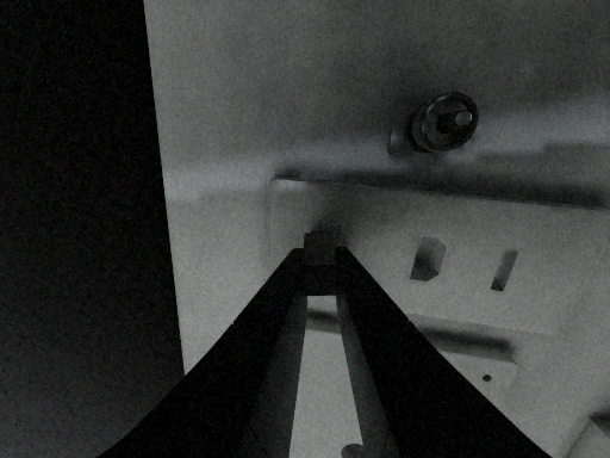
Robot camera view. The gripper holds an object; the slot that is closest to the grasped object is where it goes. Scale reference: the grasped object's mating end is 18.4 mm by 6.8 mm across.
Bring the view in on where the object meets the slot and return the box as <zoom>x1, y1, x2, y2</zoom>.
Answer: <zoom>260, 190, 390, 320</zoom>
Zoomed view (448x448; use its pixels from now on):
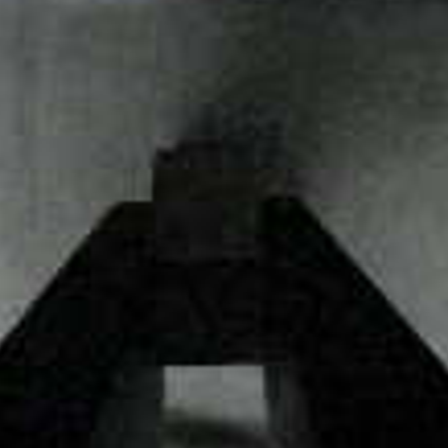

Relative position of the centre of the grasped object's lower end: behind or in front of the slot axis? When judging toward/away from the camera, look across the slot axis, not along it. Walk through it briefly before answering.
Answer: Leading end at [210, 218], slot at [242, 198]
Gap along the axis ≈ 1.2 mm
Pushed straight in, it lands at [211, 214]
Its miss has a component of 20.8 px away from the viewer
Scale that way ≈ 8.02 px/mm
Offset = 20.8 / 8.02 = 2.6 mm
=> behind

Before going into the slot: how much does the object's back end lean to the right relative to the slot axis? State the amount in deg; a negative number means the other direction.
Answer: 3

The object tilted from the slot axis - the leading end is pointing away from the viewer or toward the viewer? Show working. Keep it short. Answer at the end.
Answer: Leading end at [210, 218]
20 mm back along its center line: [208, 286]
If it were straight, that would be at [193, 305]
The difference has a component of 19.9 px toward the viewer
At about 9.74 px/mm, that's 19.9 / 9.74 = 2.0 mm
Its back end leans asin(2.0 / 20) = 6° that way, so its leading end points away from the viewer
=> away

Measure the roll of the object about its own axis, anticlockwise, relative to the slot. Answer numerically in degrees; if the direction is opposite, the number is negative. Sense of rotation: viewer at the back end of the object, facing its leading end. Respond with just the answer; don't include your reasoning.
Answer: 9

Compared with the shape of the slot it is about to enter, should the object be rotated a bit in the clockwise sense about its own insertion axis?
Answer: Yes

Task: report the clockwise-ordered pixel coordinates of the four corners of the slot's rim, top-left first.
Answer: [218, 112], [286, 120], [265, 278], [201, 269]

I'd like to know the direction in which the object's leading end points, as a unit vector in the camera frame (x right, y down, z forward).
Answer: [0.07, -0.21, 0.97]

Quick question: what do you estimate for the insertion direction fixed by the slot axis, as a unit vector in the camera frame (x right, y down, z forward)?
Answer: [0.14, -0.30, 0.94]
